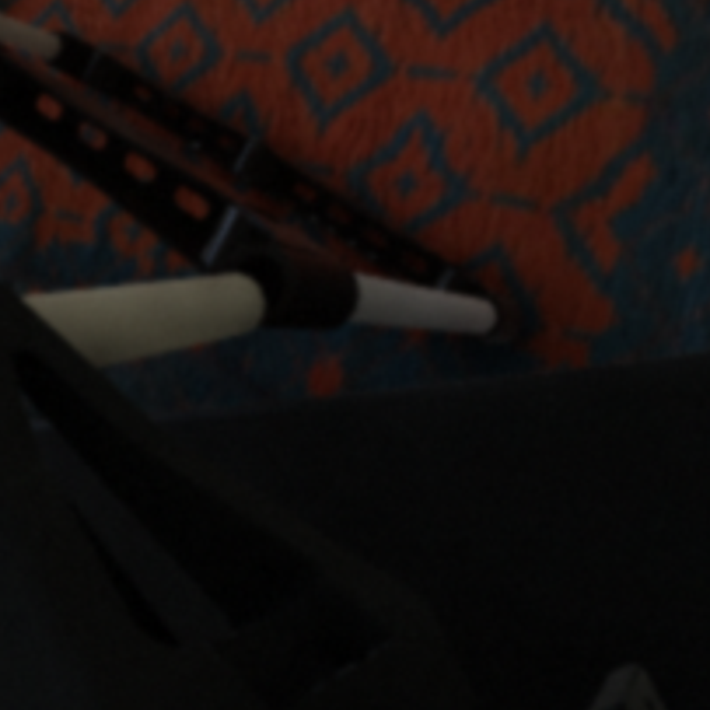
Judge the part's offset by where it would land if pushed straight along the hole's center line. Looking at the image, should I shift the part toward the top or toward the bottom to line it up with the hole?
Shift it toward the top of the image.

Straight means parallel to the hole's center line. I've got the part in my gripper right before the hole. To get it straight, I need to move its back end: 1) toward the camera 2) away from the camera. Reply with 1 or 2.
2

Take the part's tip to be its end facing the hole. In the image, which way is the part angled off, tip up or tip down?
Tip up
